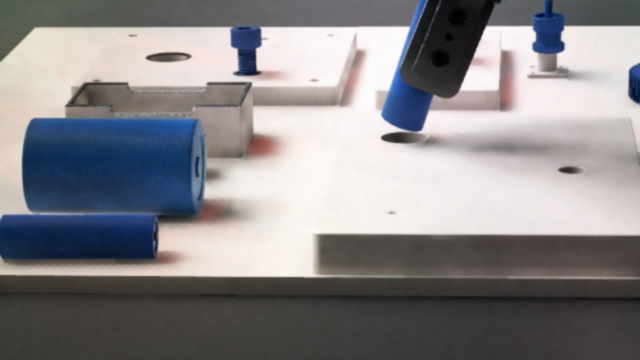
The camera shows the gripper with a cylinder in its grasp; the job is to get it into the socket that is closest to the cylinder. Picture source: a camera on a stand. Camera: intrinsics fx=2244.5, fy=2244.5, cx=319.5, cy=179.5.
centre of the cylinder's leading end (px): (401, 123)
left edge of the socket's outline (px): (381, 137)
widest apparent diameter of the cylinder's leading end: 44 px
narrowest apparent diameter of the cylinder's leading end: 12 px
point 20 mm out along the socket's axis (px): (404, 83)
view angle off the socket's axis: 76°
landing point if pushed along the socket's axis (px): (401, 139)
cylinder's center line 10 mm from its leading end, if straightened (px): (400, 96)
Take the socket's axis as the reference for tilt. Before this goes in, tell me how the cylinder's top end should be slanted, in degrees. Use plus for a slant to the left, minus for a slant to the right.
+19°
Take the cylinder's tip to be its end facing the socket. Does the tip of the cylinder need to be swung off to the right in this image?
Yes.
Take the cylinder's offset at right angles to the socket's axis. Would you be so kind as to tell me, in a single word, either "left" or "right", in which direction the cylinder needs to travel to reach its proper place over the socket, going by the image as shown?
right
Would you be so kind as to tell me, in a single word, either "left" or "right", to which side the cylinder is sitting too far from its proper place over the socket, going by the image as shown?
left
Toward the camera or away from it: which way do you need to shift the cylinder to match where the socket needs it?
Away
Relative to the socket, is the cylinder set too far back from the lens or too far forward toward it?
Too far forward toward the lens, 3 mm.
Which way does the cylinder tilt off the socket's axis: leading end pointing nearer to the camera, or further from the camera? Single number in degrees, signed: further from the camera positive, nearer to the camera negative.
+3
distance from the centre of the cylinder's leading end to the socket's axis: 4 mm
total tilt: 19°
